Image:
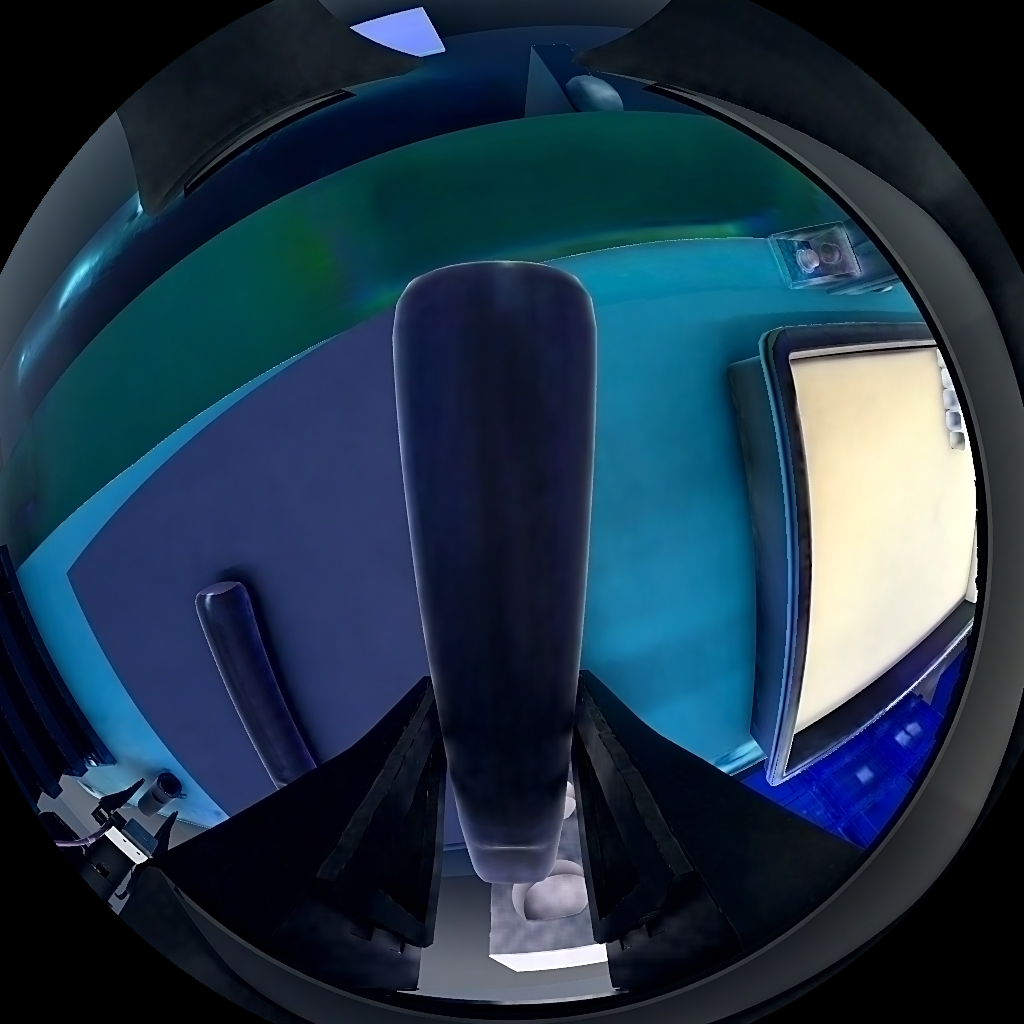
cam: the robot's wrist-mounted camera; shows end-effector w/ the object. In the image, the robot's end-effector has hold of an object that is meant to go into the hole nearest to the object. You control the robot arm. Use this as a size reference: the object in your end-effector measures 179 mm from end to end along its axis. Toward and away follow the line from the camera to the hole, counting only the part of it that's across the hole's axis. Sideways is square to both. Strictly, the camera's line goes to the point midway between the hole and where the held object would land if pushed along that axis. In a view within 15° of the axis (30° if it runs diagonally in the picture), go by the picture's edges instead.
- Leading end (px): [513, 854]
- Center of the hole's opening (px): [550, 890]
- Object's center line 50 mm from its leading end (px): [510, 799]
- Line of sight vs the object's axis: 21.3°
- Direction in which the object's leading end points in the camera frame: [0.02, 0.95, 0.31]
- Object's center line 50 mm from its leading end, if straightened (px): [469, 787]
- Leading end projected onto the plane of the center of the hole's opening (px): [530, 878]
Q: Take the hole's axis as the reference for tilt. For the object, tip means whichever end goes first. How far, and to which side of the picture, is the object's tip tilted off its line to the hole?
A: 10.4° to the left
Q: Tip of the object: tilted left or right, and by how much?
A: Left by 10.4°
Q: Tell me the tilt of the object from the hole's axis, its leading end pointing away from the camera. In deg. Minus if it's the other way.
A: 12.7
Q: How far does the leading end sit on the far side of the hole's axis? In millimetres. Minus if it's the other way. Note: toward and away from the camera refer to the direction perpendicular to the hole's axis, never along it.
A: 11
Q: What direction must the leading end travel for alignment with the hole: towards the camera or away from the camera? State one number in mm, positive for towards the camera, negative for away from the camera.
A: 11
